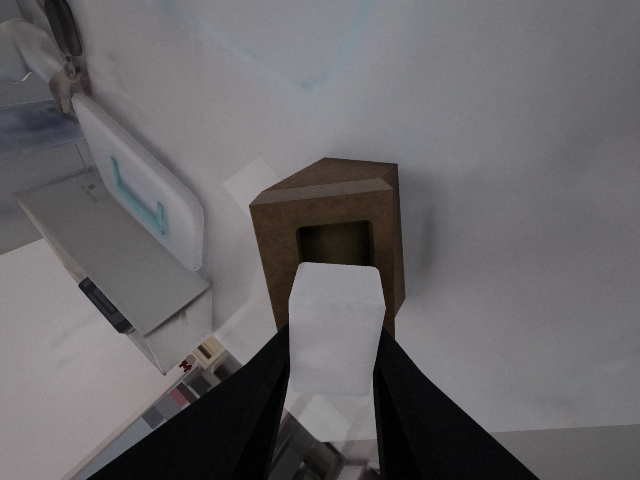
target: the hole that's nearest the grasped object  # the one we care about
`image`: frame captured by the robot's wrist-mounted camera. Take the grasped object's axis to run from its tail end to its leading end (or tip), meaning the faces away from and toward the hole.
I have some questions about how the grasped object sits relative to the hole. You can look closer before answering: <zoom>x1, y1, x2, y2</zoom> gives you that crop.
<zoom>220, 200, 440, 420</zoom>
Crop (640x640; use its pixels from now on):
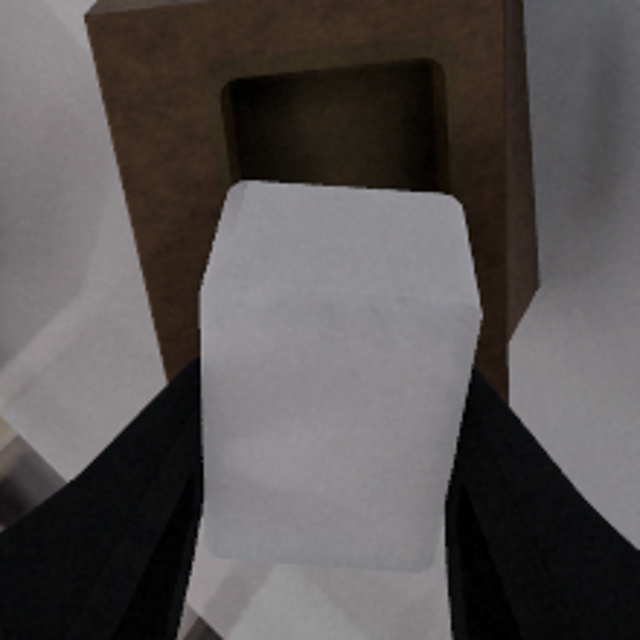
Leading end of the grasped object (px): (331, 325)
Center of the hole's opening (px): (342, 226)
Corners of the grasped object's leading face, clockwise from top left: (220, 173), (464, 190), (422, 447), (227, 430)
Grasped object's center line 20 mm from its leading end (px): (325, 434)
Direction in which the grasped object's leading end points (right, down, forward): [0.09, -0.49, 0.87]
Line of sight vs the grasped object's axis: 44°
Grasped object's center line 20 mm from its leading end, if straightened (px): (338, 423)
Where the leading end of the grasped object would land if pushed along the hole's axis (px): (328, 271)

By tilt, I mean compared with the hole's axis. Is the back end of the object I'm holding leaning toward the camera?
No.

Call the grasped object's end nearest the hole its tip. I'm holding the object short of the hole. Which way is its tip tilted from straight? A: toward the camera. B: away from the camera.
A

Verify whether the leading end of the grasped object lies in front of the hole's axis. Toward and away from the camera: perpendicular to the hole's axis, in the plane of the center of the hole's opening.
No

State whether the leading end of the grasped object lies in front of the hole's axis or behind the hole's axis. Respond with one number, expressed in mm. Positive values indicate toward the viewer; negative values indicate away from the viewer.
-8.8

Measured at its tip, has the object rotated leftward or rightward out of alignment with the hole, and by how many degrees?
Rightward, 5°

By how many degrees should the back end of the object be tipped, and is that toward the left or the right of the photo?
5°, toward the right.

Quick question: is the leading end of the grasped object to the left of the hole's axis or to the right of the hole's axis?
Left

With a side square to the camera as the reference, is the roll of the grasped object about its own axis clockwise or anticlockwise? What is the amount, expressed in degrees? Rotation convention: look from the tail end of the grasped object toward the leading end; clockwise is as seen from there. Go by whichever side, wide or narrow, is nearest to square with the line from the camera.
0°

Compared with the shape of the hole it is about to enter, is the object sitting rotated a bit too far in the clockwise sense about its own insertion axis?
Yes
